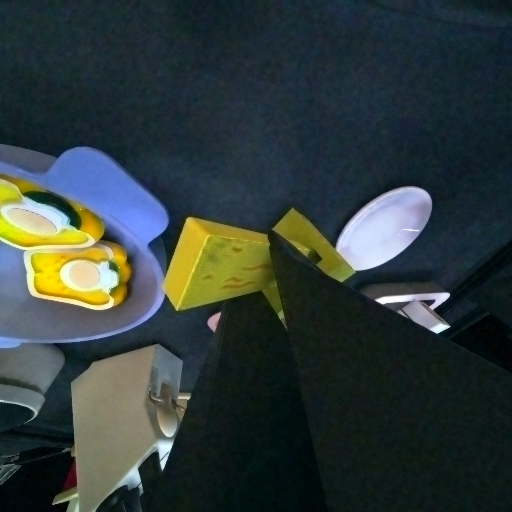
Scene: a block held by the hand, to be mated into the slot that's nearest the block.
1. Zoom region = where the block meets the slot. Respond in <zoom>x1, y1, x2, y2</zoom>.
<zoom>150, 140, 370, 360</zoom>
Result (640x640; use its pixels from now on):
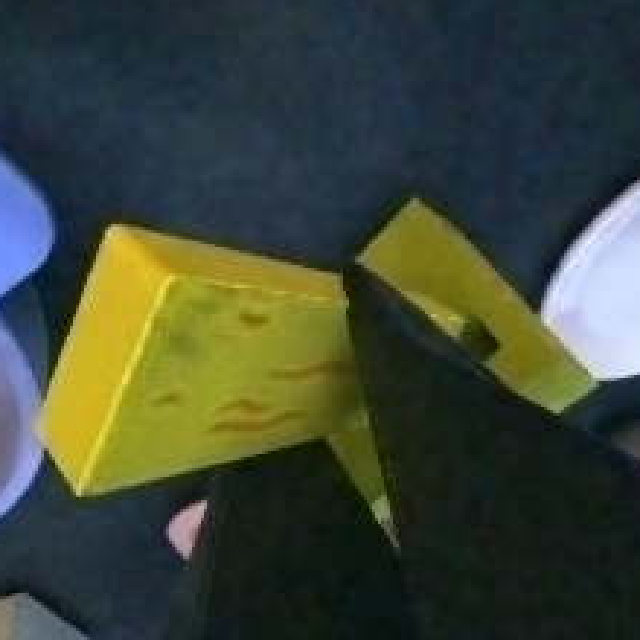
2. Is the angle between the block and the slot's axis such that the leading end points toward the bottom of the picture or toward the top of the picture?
Up
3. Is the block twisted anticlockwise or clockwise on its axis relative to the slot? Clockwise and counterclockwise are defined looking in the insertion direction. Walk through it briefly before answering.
Across its leading end, its midline runs from (387, 402) to (446, 307)
Matched to the slot, that would run from (377, 392) to (458, 317)
So it's rolled about 15° anticlockwise
=> Anticlockwise
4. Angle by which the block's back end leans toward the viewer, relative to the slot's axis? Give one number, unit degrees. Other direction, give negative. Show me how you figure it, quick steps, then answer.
Leading end at (416, 356)
50 mm back along its center line: (267, 360)
If it were straight, that would be at (240, 278)
The difference has a component of 46.4 px toward the viewer
At about 4.26 px/mm, that's 46.4 / 4.26 = 10.9 mm
Its back end leans asin(10.9 / 50) = 13° that way, so its leading end points away from the viewer
=> 13
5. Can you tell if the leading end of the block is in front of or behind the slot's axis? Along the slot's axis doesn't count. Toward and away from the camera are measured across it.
Behind
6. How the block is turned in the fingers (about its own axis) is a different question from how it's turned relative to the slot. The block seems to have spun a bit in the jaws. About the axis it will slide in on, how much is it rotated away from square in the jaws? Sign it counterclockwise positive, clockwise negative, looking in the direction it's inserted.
15°
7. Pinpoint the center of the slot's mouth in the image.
(436, 365)
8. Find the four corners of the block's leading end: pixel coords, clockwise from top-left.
(426, 294), (468, 320), (406, 417), (370, 388)
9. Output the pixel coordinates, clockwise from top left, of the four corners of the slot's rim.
(381, 382), (467, 305), (502, 346), (406, 425)
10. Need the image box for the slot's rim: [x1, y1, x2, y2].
[381, 305, 502, 425]
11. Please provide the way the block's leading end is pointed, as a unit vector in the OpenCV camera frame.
[0.58, 0.02, 0.81]
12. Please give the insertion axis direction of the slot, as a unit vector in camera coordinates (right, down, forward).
[0.67, 0.26, 0.69]
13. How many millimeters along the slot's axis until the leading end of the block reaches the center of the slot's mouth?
5.0 mm
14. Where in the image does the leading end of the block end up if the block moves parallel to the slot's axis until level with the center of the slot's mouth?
(427, 361)
